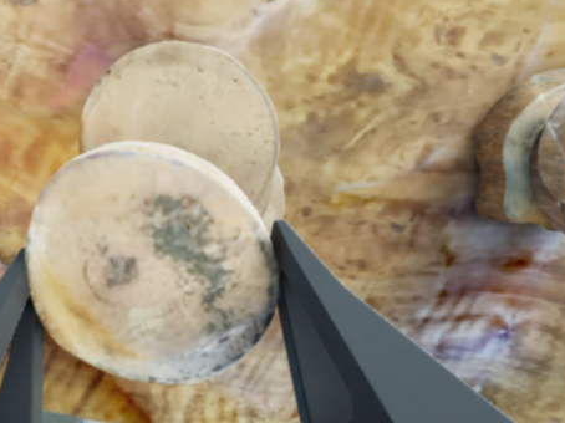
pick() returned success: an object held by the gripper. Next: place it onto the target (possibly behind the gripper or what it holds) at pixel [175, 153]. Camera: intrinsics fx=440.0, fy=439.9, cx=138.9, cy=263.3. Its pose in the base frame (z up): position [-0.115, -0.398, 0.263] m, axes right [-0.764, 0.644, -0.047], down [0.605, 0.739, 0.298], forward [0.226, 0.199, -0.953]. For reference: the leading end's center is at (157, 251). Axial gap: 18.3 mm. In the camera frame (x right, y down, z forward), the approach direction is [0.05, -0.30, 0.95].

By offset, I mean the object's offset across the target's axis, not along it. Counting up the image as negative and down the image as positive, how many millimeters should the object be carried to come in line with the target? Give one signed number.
-31 mm
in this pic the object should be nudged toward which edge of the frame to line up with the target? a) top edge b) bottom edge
a
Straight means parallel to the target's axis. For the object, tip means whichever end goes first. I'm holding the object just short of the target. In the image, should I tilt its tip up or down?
Down
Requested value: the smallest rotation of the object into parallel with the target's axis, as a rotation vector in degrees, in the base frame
[3, -1, 0]
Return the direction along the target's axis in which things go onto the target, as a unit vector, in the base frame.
[0.00, 0.00, -1.00]
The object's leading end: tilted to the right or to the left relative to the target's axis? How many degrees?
1 degree left
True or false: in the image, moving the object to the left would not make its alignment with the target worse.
False
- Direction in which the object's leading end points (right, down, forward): [0.03, -0.35, 0.94]
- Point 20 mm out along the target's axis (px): (177, 156)
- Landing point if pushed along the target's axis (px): (158, 238)
